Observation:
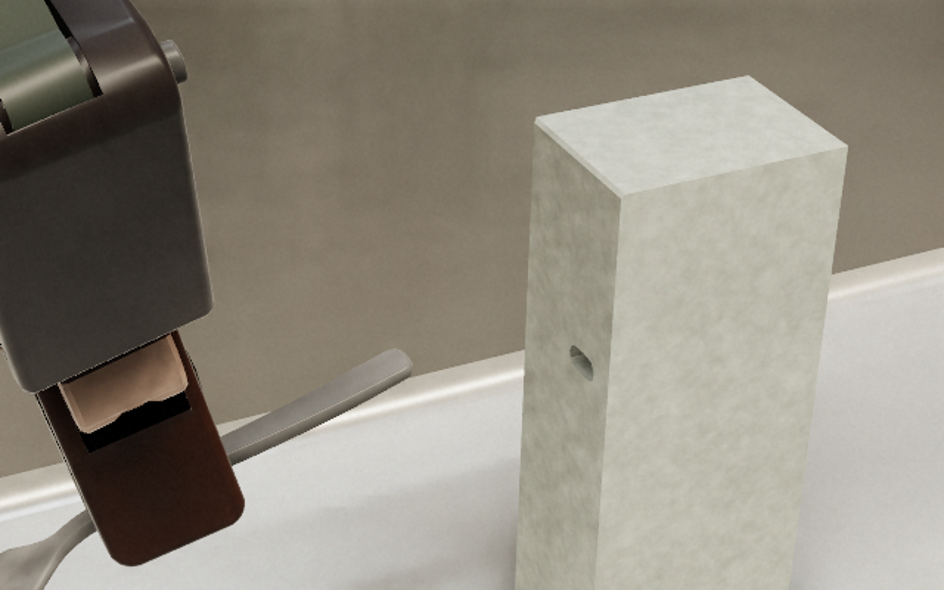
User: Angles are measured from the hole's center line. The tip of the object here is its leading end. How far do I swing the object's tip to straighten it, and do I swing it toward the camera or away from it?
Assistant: 10°, away from the camera

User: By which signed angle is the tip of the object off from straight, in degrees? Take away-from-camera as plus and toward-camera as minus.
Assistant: -10°

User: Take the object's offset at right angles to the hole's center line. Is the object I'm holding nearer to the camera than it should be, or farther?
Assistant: It's farther than it should be.

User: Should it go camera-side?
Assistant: Yes.

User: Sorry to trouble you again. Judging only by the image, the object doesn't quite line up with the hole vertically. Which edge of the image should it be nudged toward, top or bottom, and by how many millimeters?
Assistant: Bottom, 7.3 mm

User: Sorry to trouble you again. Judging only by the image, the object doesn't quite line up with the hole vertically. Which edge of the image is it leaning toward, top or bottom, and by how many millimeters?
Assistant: Top, 7.3 mm

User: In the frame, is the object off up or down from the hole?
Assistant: up

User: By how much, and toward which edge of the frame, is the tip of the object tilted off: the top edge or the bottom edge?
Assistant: 14° toward the top edge

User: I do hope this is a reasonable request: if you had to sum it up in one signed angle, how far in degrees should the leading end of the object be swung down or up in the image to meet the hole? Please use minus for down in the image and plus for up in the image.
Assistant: -14°
